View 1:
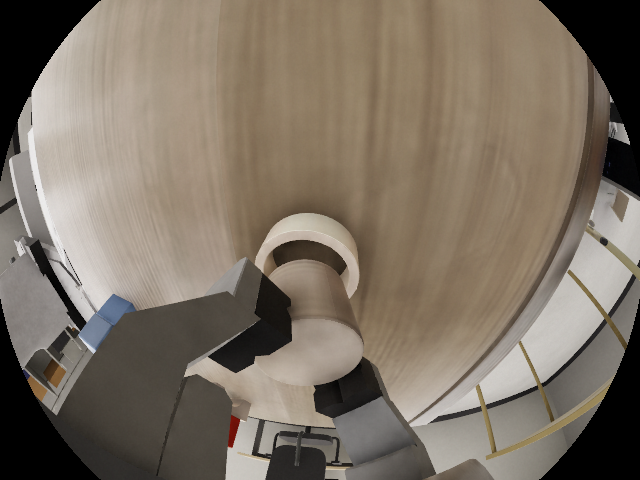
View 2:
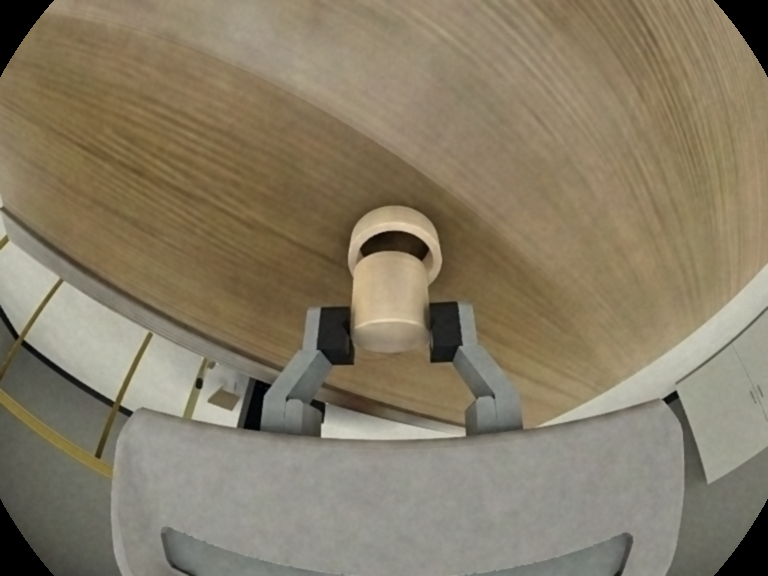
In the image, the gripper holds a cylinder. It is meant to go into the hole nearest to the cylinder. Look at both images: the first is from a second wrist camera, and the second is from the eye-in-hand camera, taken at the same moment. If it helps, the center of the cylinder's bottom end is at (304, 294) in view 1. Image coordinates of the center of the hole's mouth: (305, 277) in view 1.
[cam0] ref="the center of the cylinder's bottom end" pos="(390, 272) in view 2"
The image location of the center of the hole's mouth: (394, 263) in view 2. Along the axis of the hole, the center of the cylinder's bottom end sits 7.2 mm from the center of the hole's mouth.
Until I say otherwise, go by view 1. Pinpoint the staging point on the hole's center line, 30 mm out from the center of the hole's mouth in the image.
(291, 344)

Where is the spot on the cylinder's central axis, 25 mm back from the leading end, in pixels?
(308, 347)

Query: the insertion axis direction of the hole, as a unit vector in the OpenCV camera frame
[0.08, -0.50, 0.86]

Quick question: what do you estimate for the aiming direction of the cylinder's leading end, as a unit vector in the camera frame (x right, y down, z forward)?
[-0.10, -0.38, 0.92]

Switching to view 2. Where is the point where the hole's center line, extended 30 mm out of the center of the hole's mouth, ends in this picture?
(394, 317)

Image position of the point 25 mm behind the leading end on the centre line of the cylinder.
(390, 329)

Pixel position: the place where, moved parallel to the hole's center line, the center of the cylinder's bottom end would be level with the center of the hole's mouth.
(390, 261)

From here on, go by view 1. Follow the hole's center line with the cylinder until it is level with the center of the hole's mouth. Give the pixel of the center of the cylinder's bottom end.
(306, 281)

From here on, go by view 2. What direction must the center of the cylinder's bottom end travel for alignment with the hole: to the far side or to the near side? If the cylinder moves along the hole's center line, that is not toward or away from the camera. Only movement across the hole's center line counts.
far side

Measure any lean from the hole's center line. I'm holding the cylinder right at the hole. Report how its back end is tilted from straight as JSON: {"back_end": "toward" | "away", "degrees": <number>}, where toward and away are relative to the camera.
{"back_end": "away", "degrees": 13}

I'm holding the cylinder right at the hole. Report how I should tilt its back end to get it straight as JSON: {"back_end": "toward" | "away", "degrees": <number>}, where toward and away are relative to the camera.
{"back_end": "toward", "degrees": 13}

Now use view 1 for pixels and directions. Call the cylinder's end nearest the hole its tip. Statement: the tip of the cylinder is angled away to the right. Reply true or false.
false

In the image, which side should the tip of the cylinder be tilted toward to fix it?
Right

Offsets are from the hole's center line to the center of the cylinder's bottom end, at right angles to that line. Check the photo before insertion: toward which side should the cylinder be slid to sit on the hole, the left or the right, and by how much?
The left, 1 mm

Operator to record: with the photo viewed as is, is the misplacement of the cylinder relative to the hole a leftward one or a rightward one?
Rightward
